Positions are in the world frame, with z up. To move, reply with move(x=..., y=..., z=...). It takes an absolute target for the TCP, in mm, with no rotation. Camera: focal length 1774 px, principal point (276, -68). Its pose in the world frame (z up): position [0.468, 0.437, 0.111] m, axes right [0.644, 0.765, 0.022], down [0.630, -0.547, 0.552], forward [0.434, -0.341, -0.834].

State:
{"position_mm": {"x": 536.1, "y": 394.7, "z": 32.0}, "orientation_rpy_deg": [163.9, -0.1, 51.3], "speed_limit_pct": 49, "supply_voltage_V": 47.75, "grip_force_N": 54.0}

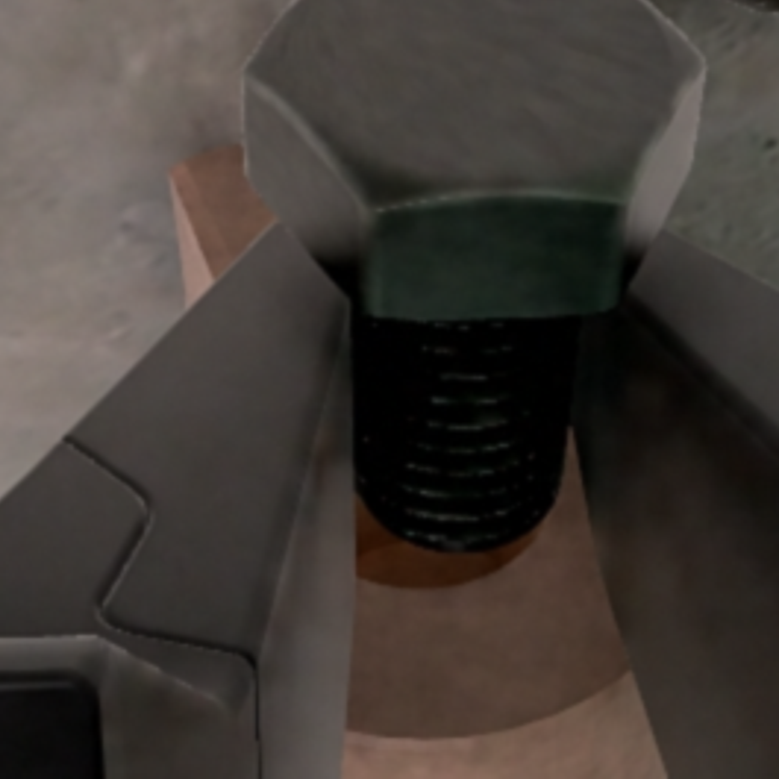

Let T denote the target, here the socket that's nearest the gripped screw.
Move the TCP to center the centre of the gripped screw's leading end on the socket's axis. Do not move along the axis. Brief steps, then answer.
Now at {"x": 536.1, "y": 394.7, "z": 32.0}
Move by {"x": -1.0, "y": -1.4, "z": -10.2}
x: 536.1 - 1.0 = 535.1
y: 394.7 - 1.4 = 393.3
z: 32.0 - 10.2 = 21.8
Answer: move(x=535.1, y=393.3, z=21.8)
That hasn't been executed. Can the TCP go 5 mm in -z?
move(x=536.1, y=394.7, z=27.0)
